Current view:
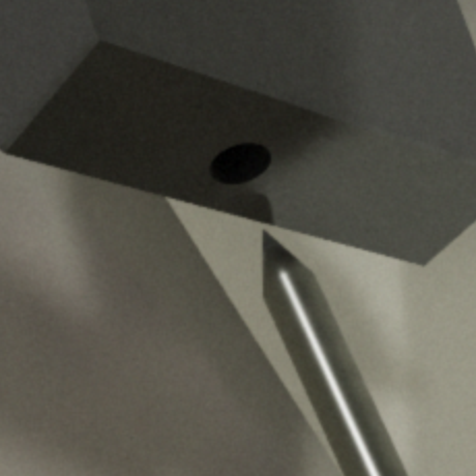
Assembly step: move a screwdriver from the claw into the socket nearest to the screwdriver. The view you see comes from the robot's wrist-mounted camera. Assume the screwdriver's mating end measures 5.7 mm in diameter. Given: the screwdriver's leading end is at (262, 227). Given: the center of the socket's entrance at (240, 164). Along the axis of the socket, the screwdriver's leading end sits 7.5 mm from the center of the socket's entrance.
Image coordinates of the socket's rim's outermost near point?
(234, 145)
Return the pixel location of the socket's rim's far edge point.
(246, 182)
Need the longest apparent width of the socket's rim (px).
63 px
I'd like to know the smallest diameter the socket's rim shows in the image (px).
38 px
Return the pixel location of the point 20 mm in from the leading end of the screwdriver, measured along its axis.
(341, 401)
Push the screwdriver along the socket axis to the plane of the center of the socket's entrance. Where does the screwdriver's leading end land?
(241, 165)
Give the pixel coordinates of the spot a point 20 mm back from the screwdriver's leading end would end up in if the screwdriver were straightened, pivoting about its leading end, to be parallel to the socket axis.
(319, 402)
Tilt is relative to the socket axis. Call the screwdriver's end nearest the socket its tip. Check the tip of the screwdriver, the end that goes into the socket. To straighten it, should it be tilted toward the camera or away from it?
Away from it
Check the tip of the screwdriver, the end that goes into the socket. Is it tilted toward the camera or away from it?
Toward the camera
